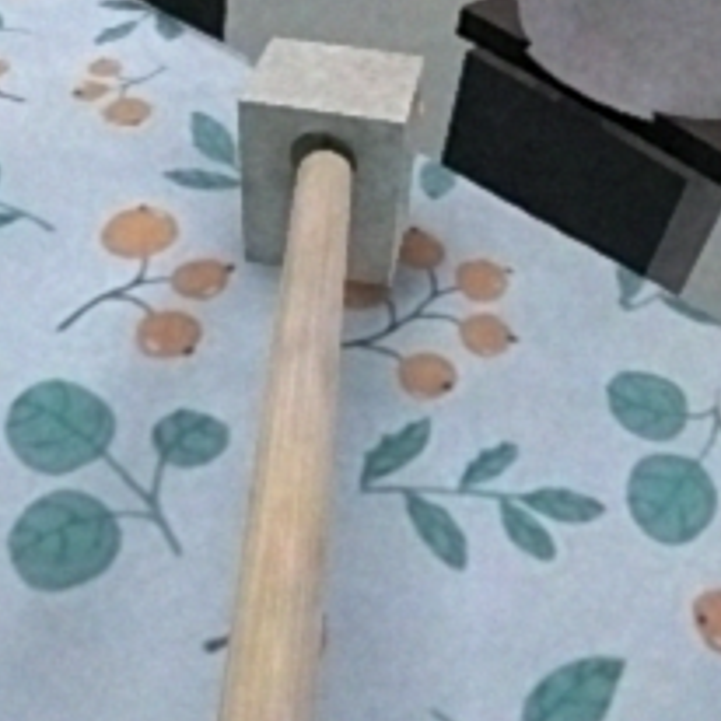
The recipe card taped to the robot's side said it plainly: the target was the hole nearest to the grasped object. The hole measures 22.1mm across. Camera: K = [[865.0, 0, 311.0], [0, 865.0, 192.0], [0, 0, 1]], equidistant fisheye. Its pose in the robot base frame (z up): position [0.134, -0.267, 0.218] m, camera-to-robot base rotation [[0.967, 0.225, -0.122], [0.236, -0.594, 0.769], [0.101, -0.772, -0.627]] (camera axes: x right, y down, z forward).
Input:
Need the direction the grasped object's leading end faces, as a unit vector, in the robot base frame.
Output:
[-0.16, 0.98, -0.08]
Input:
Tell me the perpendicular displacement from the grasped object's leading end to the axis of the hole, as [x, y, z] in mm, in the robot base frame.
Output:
[-2.2, 0.0, 0.3]
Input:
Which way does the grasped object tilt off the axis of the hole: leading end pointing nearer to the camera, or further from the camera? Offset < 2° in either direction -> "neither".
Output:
Further
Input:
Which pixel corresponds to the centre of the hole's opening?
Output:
[322, 160]
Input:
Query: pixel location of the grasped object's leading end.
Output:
[324, 172]
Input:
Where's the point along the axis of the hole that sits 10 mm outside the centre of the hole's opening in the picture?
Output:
[315, 178]
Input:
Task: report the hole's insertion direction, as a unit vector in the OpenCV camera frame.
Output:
[0.24, -0.59, 0.77]
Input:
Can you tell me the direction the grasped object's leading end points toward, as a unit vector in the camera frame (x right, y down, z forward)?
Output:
[0.07, -0.56, 0.82]
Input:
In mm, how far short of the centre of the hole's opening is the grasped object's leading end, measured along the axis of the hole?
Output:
5.6 mm
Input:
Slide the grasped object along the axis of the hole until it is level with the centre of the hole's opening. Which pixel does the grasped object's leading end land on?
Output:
[328, 162]
